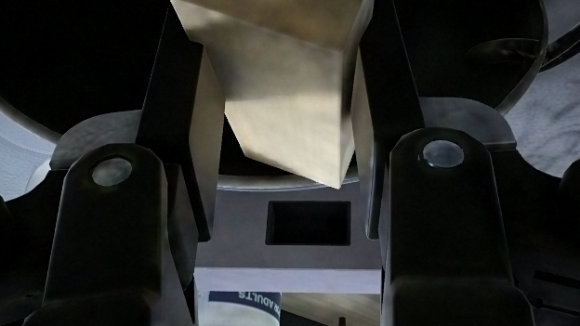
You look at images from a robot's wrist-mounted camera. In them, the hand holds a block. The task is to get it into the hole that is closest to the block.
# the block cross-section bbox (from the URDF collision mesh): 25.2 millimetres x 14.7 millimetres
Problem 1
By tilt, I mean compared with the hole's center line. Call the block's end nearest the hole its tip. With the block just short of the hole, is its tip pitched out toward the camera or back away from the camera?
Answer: Back away from the camera
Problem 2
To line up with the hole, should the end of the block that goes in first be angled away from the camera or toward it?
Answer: toward
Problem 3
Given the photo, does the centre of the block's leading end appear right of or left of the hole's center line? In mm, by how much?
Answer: Right, 1 mm
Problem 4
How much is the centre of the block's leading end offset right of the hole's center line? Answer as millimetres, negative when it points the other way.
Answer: 1
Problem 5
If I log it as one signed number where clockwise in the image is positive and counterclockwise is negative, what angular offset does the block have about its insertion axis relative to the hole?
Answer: 19.3°
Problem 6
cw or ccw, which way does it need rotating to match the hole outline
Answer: ccw
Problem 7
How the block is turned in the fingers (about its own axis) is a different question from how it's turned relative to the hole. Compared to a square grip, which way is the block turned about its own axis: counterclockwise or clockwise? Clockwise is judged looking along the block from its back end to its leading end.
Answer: Clockwise
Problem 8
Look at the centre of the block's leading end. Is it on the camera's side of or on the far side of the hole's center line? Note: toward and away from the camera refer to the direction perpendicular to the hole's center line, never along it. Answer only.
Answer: Camera's side
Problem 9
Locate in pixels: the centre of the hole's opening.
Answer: (308, 222)
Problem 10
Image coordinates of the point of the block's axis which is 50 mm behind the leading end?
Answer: (286, 58)
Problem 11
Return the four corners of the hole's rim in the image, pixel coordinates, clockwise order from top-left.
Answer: (271, 202), (347, 202), (346, 243), (268, 243)
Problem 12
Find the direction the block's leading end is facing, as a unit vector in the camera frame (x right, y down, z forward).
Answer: [0.07, 0.22, 0.97]
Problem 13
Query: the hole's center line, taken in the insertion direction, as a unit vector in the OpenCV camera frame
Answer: [0.08, 0.50, 0.86]
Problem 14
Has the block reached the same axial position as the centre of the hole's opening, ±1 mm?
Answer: No
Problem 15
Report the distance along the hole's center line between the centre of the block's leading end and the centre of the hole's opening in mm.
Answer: 62 mm
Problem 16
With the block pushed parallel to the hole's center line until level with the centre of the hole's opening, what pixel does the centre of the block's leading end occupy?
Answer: (314, 253)
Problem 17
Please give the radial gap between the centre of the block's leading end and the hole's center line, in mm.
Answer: 12 mm
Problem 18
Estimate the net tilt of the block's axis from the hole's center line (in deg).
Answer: 17.1°
